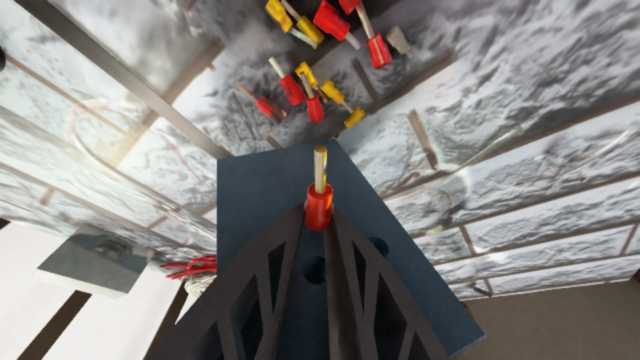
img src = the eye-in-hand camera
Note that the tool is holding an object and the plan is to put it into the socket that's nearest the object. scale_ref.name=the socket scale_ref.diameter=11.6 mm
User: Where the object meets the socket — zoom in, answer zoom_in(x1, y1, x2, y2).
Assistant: zoom_in(220, 120, 430, 330)
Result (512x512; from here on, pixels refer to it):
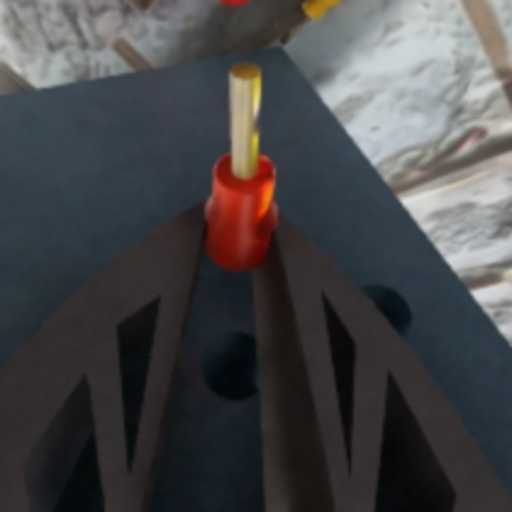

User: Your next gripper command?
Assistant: Move the object 10 mm nearer to the camera. Then guide it straight in.
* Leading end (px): (239, 243)
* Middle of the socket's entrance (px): (235, 364)
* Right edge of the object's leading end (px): (273, 244)
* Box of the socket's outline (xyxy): [201, 331, 269, 400]
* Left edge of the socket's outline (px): (201, 362)
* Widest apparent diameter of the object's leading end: 68 px
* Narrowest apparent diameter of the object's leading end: 56 px
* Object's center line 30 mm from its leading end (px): (251, 89)
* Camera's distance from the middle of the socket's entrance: 9.2 cm
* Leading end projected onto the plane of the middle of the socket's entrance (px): (236, 310)
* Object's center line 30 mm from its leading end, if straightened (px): (245, 88)
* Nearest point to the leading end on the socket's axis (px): (238, 300)
